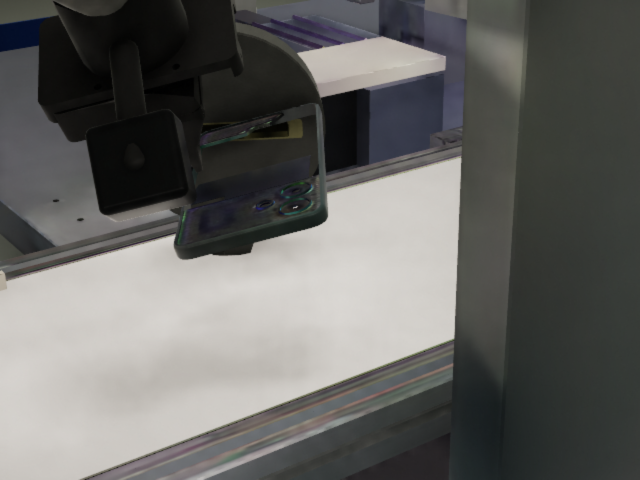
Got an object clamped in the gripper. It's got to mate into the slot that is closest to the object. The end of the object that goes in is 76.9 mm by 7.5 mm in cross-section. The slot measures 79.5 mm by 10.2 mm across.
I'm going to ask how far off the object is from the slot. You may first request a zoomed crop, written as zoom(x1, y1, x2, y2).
zoom(130, 0, 450, 320)
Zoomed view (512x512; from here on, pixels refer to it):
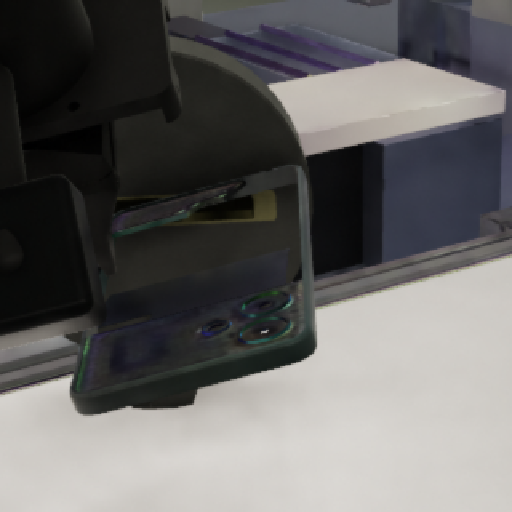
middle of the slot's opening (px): [150, 211]
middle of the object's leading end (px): [207, 195]
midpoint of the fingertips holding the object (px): [103, 264]
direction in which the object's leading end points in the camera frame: [-0.02, -0.40, 0.92]
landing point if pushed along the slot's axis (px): [207, 191]

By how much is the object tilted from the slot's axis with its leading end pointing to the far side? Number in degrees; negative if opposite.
0

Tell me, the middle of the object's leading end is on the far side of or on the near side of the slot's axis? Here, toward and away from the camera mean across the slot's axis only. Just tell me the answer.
near side

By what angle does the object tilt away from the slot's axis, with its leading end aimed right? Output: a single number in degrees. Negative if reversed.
+3

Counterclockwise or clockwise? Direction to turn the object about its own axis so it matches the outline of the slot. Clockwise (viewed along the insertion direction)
clockwise

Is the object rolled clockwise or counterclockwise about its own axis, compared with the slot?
counterclockwise
